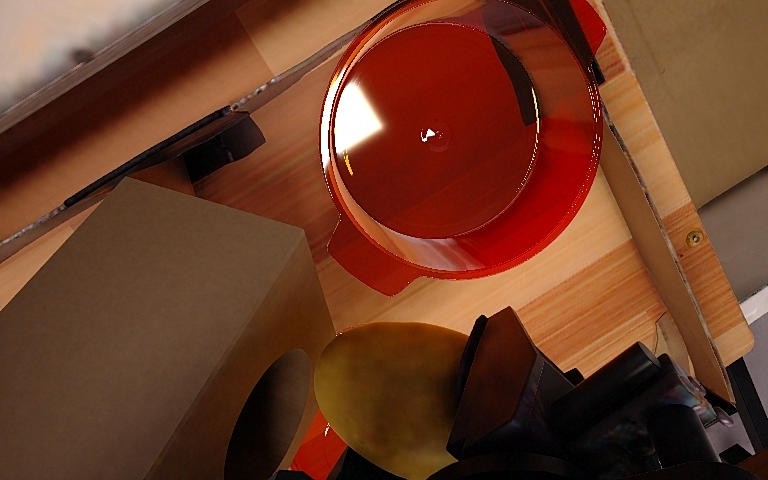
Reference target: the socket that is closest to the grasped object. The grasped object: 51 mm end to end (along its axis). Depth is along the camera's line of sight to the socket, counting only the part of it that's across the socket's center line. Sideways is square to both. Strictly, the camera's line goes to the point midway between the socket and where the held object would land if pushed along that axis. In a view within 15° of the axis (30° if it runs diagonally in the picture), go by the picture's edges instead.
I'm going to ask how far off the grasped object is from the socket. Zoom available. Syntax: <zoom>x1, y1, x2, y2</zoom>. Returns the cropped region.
<zoom>130, 80, 520, 470</zoom>
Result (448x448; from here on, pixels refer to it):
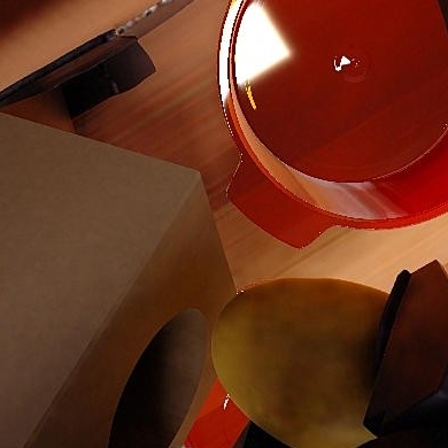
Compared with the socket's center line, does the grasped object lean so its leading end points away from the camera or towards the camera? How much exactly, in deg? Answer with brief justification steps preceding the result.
If it were straight, the grasped object would be seen about 70° from end-on
It's seen about 75° from end-on
Its rear end leans 75 - 70 = 5° away from the camera, so its leading end points towards the camera
So: towards, 5 degrees
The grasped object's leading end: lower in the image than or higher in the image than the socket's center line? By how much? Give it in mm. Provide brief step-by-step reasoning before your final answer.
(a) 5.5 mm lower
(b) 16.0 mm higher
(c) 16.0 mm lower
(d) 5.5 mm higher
Leading end at (217, 324), socket at (163, 394)
Gap along the axis ≈ 5.4 mm
Pushed straight in, it lands at (193, 316)
Its miss has a component of 84.2 px up in the image
Scale that way ≈ 5.25 px/mm
Offset = 84.2 / 5.25 = 16.0 mm
So: b
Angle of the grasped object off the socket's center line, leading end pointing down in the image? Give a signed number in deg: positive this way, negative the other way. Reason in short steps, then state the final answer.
Leading end at (217, 324)
30 mm back along its center line: (361, 375)
If it were straight, that would be at (359, 378)
The difference has a component of 3.7 px up in the image
At about 5.47 px/mm, that's 3.7 / 5.47 = 0.7 mm
Its rear end leans asin(0.7 / 30) = 1° that way, so its leading end points down in the image
So: 1
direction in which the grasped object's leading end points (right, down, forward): [-0.94, -0.27, 0.22]
